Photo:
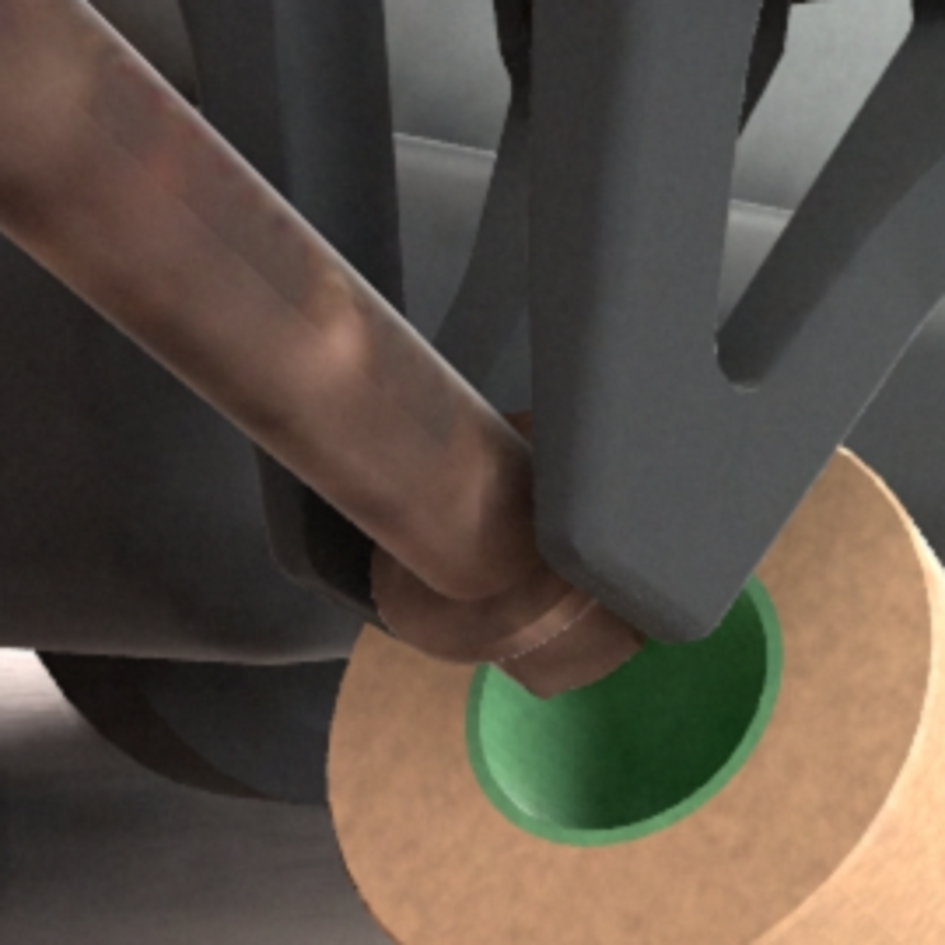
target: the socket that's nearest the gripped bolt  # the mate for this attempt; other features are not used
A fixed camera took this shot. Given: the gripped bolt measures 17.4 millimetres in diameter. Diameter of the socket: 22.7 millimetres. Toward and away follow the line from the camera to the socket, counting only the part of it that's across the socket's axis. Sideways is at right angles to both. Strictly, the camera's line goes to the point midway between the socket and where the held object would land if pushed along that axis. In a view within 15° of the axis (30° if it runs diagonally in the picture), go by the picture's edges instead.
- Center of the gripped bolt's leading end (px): (578, 606)
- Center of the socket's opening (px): (621, 684)
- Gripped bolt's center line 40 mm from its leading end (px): (138, 204)
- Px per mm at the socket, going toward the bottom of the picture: 13.9
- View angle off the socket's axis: 38 degrees
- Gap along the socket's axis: 14.1 mm
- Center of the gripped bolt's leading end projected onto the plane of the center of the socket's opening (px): (672, 696)
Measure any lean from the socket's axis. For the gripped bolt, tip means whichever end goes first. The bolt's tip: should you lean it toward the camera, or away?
away
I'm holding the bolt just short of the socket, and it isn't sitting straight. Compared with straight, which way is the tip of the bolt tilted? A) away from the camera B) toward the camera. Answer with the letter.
B
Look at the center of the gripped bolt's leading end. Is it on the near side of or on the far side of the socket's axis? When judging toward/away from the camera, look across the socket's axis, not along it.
Near side
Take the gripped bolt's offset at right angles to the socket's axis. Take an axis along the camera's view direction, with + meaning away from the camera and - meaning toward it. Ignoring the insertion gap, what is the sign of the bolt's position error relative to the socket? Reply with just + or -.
-
